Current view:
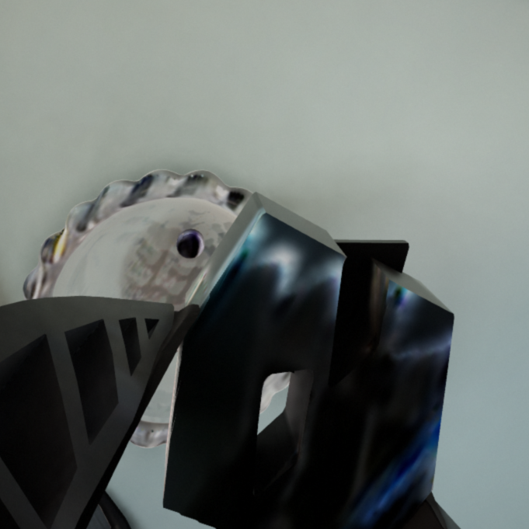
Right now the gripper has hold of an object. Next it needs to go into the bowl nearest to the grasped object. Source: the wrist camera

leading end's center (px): (299, 367)
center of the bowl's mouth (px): (170, 317)
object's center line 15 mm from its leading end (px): (310, 403)
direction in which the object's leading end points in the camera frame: [-0.10, -0.21, 0.97]
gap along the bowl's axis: 0.1002 m
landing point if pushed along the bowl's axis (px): (258, 242)
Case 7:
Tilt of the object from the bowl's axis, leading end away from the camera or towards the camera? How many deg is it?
away, 1 degree
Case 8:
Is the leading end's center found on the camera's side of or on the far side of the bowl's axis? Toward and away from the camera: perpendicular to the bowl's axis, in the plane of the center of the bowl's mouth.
camera's side
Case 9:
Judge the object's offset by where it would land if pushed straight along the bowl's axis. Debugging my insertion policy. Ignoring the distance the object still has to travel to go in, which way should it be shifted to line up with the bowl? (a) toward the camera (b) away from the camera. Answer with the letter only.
b
